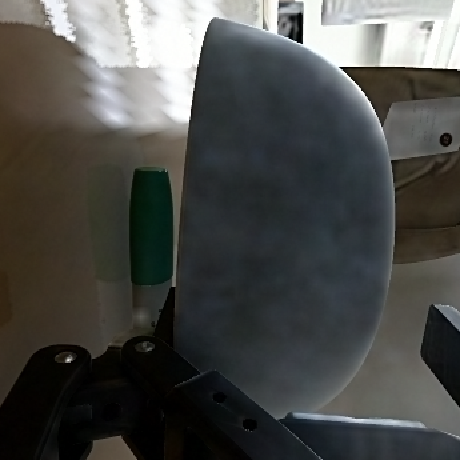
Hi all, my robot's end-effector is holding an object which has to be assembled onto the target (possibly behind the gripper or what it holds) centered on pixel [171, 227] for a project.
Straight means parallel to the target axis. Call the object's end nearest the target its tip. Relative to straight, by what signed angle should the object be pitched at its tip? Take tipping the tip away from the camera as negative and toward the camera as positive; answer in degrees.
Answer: -9°

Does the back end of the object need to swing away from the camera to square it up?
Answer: No
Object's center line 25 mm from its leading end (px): (257, 233)
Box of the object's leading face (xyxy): [170, 17, 219, 444]

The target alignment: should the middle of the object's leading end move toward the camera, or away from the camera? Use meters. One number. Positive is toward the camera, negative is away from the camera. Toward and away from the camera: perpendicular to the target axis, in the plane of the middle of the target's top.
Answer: 0.000
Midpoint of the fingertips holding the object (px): (301, 306)
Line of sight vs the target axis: 73°

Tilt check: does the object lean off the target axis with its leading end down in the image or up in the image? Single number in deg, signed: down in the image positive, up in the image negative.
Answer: 0
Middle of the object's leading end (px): (202, 229)
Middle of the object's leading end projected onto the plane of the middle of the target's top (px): (171, 227)
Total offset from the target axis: 0.000 m
